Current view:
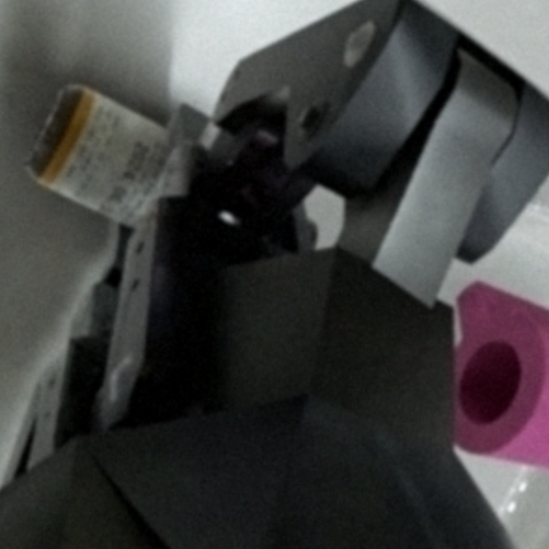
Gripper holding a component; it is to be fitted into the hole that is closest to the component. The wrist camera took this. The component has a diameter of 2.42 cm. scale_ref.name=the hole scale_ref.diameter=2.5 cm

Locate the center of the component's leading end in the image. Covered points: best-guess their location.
(296, 251)
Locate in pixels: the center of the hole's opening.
(488, 382)
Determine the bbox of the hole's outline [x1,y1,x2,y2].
[459, 340, 520, 424]
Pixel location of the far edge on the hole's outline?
(463, 372)
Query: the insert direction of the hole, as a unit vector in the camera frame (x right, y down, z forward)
[0.89, 0.37, 0.27]
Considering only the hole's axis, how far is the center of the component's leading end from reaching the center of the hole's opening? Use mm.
69 mm
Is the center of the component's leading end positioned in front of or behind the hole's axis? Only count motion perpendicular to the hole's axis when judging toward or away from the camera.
Behind
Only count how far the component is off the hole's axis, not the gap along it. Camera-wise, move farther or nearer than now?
Nearer
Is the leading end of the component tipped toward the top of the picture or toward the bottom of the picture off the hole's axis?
Down
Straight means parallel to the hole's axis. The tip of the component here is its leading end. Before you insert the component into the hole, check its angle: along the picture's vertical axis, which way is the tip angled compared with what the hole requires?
Down
